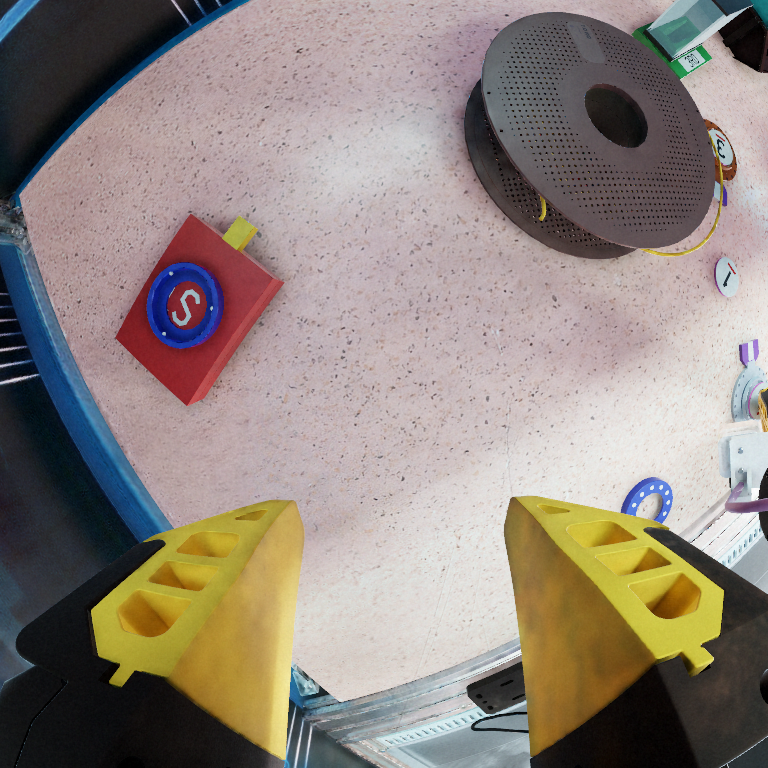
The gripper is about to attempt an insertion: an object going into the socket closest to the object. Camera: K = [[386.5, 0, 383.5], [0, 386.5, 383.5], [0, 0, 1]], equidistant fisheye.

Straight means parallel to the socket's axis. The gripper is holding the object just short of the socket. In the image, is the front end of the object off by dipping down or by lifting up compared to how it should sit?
up

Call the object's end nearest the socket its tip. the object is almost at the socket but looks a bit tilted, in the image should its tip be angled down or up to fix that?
its tip should be angled down.

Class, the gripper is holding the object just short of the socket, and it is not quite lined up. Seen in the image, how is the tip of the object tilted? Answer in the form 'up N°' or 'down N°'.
up 4.4°

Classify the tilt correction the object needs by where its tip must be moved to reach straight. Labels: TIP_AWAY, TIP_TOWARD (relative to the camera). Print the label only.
TIP_TOWARD

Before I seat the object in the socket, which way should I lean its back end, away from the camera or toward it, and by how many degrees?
Away from the camera, by 9.2 degrees.

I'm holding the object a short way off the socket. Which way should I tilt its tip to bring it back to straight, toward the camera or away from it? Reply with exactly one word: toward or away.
toward
